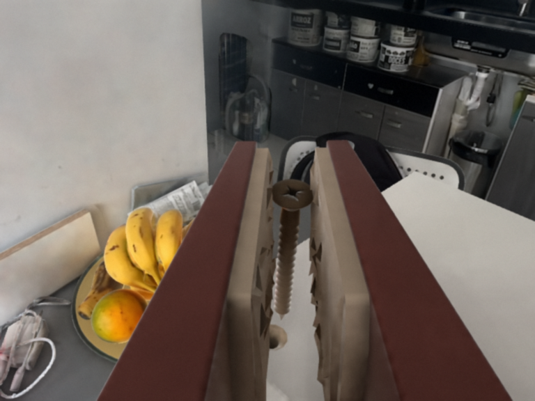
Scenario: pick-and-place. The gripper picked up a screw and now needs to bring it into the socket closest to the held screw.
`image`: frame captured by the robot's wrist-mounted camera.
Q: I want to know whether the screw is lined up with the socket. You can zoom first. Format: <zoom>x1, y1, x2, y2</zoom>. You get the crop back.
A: <zoom>150, 161, 390, 401</zoom>
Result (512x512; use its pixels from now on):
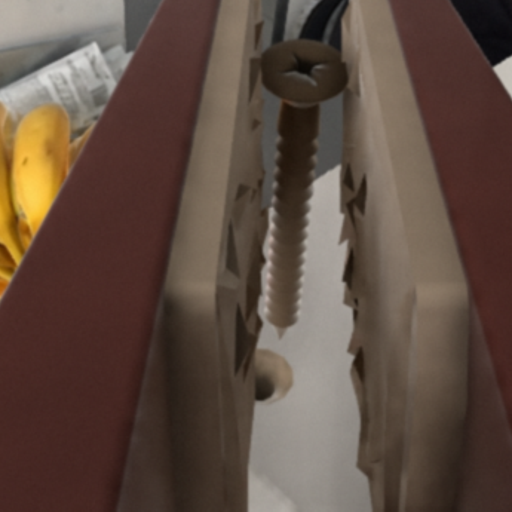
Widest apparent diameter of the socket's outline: 57 px
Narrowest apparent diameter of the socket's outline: 47 px
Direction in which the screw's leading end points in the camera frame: [-0.03, 0.76, 0.65]
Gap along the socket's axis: 10.3 mm
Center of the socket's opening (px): [259, 375]
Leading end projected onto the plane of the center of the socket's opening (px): [273, 402]
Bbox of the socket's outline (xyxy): [231, 352, 288, 399]
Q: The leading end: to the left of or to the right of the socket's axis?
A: Right
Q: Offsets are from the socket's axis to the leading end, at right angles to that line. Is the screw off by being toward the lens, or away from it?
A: Toward the lens, 3.4 mm.
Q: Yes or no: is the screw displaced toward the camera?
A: Yes
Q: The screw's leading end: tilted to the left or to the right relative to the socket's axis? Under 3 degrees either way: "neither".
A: neither
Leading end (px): [279, 340]
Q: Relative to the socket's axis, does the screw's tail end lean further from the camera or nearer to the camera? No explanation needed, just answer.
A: Nearer
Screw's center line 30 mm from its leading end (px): [298, 129]
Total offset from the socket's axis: 3.9 mm
